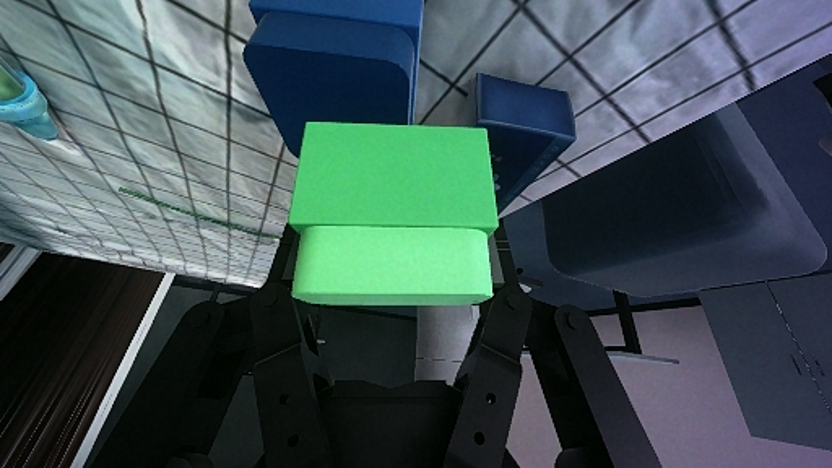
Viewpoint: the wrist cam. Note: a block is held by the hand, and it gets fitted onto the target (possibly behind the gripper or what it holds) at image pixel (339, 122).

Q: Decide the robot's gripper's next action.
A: Swing the block's tail end 6 degrees left and 3 degrees toward the camera, pivoting on its leading end. Shift the block 29.5 mm left and 5.2 mm toward the camera. Then slide it straight on.
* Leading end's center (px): (398, 175)
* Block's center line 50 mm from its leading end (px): (395, 286)
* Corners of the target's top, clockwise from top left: (230, 39), (412, 61), (405, 173), (292, 161)
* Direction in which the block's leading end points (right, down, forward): [0.00, -0.93, 0.36]
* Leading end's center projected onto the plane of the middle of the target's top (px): (402, 148)
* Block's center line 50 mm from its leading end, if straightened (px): (384, 284)
